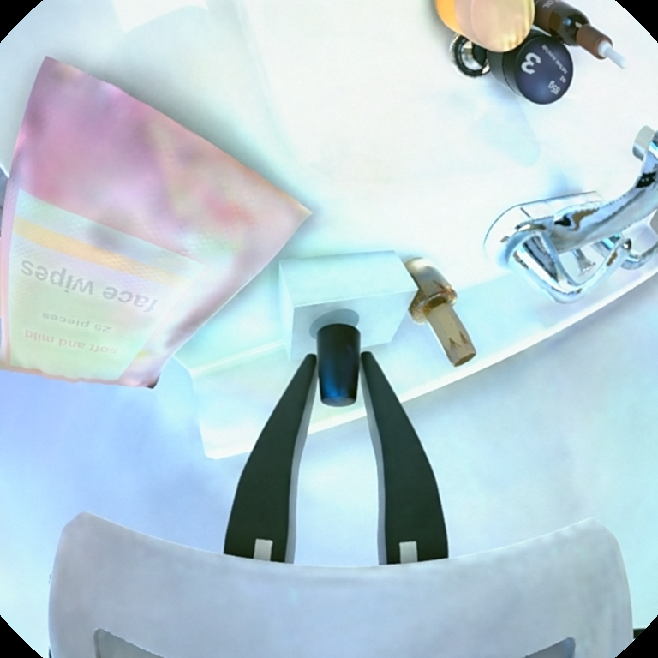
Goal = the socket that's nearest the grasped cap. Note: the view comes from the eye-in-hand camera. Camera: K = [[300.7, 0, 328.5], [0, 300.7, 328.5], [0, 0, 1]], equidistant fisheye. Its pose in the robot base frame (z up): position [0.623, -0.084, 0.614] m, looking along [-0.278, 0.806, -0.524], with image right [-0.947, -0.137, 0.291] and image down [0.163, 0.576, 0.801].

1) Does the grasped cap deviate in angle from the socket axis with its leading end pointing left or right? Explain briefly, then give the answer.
Leading end at (338, 335)
30 mm back along its center line: (338, 390)
If it were straight, that would be at (358, 387)
The difference has a component of 19.4 px left
At about 2.17 px/mm, that's 19.4 / 2.17 = 8.9 mm
Its back end leans asin(8.9 / 30) = 17° that way, so its leading end points right
Answer: right

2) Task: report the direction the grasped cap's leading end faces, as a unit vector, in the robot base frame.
[-0.30, -0.05, -0.95]

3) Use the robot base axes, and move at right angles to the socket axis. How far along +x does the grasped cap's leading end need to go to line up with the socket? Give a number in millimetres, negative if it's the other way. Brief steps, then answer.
Move right ≈ -0.2 mm, along [-0.94, -0.35, 0.00]
Move to the far side ≈ 0.3 mm, along [-0.35, 0.94, 0.00]
x: -0.2 × -0.94 + 0.3 × -0.35 = 0.1 mm
Answer: 0.1

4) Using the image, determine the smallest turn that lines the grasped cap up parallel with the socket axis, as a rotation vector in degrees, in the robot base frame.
[3, -18, 0]

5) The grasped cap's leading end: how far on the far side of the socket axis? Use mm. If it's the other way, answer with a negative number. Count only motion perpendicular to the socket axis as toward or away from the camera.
-0.3
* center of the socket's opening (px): (334, 325)
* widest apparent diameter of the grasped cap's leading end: 45 px
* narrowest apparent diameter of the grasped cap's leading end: 24 px
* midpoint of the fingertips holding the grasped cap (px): (339, 359)
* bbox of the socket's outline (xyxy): [309, 308, 359, 340]
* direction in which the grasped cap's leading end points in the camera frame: [0.01, -0.84, 0.55]
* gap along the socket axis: 6.2 mm
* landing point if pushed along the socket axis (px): (334, 325)
